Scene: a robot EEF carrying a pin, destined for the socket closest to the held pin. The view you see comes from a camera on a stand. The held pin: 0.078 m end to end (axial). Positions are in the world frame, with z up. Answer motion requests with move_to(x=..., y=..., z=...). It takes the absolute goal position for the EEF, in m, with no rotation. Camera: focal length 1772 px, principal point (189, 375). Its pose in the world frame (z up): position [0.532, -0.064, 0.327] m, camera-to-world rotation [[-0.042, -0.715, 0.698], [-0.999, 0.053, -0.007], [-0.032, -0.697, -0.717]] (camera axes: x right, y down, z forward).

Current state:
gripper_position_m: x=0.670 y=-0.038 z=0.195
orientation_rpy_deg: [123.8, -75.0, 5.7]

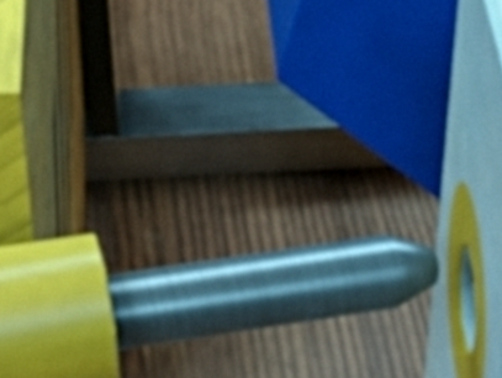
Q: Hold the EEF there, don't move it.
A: move_to(x=0.670, y=-0.038, z=0.195)
